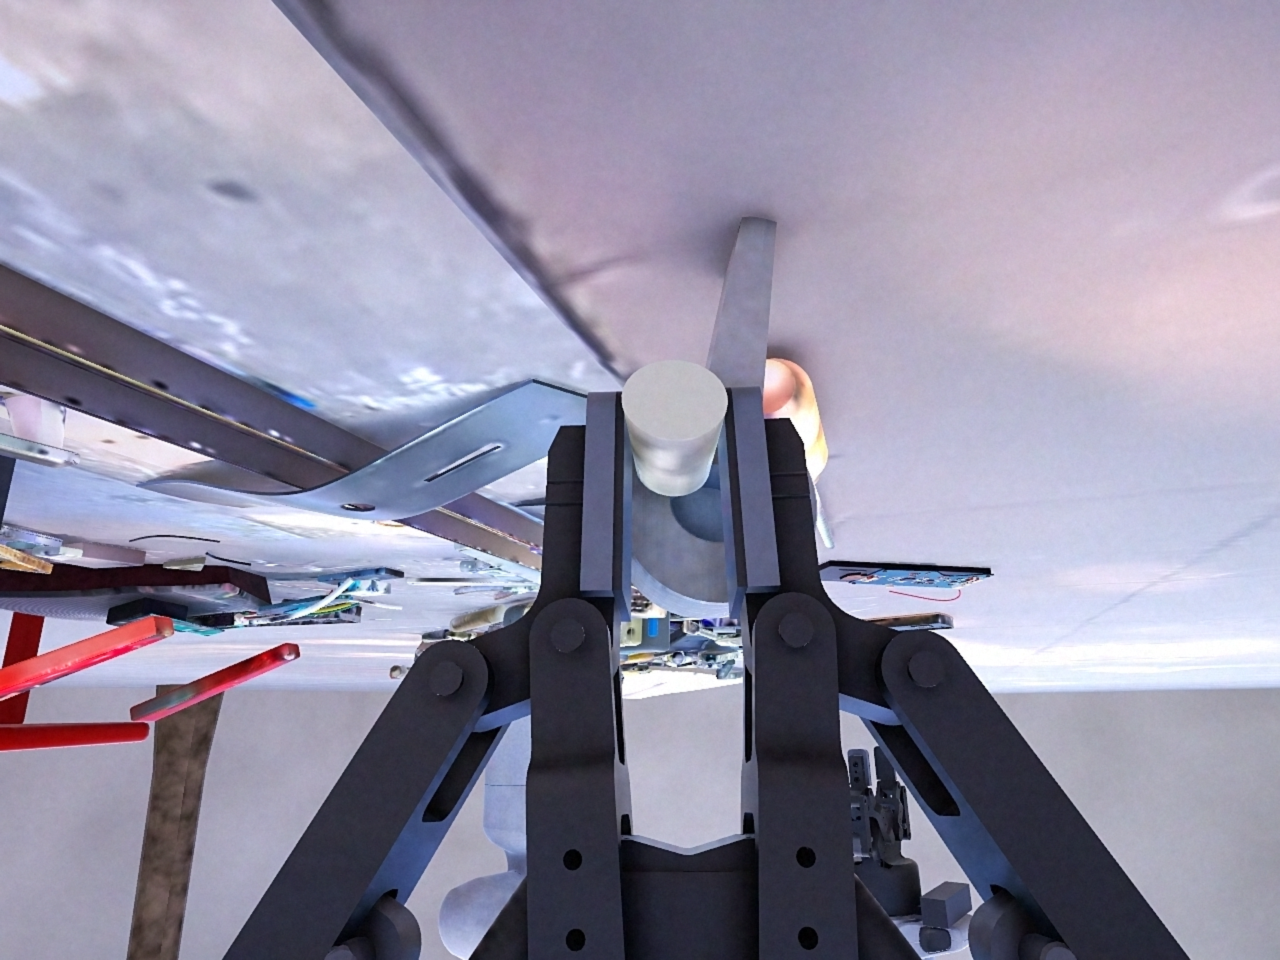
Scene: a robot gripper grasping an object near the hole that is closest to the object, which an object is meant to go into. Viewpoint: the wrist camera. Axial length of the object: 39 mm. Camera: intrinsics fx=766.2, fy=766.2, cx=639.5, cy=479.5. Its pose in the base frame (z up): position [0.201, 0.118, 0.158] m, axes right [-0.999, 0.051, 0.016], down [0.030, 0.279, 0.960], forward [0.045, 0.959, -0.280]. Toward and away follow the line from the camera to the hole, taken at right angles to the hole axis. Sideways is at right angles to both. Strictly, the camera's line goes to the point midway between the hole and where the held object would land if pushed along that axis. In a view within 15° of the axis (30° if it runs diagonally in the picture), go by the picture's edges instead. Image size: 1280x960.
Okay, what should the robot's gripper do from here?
Swing the object's tail end 4° right, pivoting on its leading end. Move the object 12.1 mm right and 2.4 mm towards the camera. Then slide it straight in.
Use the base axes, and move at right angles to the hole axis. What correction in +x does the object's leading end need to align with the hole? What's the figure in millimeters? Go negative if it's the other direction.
-9.9
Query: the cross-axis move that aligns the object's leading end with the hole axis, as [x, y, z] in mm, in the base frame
[-9.9, 1.0, 7.2]
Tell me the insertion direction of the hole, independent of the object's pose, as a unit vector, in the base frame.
[0.10, 0.99, 0.00]
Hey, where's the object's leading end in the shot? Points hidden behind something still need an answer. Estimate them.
(672, 467)
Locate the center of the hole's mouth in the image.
(717, 502)
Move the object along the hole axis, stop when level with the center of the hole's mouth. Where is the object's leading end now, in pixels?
(671, 471)
